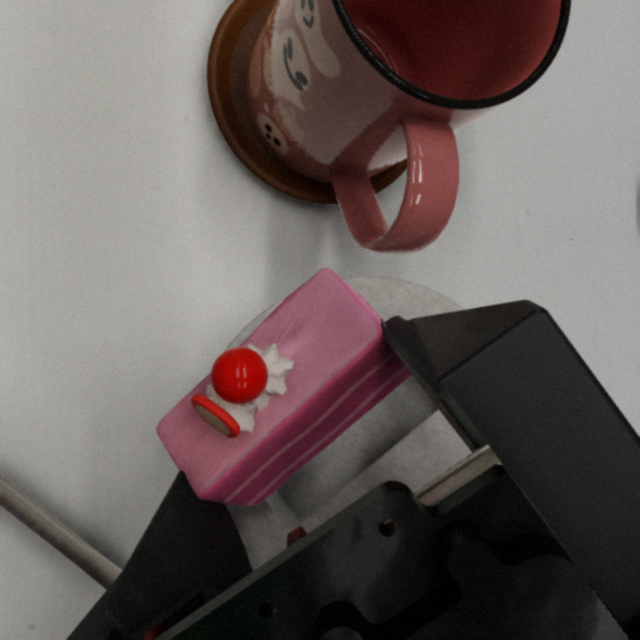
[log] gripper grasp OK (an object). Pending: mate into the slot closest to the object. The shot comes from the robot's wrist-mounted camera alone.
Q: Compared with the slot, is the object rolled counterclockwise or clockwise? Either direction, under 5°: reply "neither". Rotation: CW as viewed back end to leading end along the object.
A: neither
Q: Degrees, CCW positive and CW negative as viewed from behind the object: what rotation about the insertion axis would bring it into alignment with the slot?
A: 2°
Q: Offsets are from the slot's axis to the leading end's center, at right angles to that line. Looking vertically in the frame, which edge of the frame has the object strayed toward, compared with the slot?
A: The top edge
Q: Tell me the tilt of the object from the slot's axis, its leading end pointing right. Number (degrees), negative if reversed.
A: 4
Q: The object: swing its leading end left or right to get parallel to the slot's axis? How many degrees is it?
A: Left, 4°
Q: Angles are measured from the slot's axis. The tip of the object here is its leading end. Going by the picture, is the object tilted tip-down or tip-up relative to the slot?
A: tip-up
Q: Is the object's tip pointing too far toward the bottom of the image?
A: No
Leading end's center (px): x=309, y=405
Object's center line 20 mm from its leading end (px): x=281, y=395
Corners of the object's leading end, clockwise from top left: x=210, y=443, x=365, y=299, x=423, y=364, x=256, y=514
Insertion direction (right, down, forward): [0.32, 0.40, 0.86]
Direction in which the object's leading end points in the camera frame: [0.38, 0.25, 0.89]
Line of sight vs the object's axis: 25°
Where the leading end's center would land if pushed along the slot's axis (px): x=335, y=427
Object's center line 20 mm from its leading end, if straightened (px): x=285, y=384
